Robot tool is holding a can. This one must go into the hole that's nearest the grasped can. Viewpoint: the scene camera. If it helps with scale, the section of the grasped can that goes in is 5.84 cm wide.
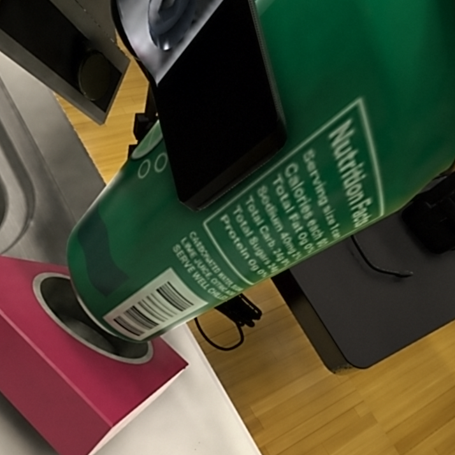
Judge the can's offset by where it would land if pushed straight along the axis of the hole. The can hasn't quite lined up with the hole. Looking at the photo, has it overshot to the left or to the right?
It has overshot to the left.

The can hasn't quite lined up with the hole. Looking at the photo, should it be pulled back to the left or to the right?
It should be pulled back to the right.

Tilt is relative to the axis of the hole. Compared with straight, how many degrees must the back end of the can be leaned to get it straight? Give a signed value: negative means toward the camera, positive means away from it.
+21°

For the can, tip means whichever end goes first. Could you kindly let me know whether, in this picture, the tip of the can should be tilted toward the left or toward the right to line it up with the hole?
The tip should be tilted toward the right.
